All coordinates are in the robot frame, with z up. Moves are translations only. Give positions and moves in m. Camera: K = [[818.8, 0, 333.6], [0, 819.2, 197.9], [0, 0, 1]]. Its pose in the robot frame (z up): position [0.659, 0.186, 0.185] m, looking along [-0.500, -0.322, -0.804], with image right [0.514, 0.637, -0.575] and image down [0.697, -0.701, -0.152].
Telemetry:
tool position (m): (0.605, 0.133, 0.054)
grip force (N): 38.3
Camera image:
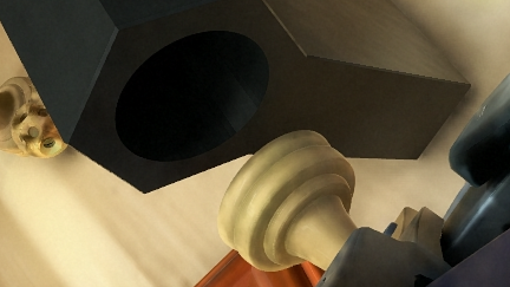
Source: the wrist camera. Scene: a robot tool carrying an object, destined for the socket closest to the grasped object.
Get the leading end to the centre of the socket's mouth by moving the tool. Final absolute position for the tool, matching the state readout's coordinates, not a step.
(0.590, 0.139, 0.072)
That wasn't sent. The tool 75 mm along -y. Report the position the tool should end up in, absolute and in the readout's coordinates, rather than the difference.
(0.605, 0.058, 0.054)
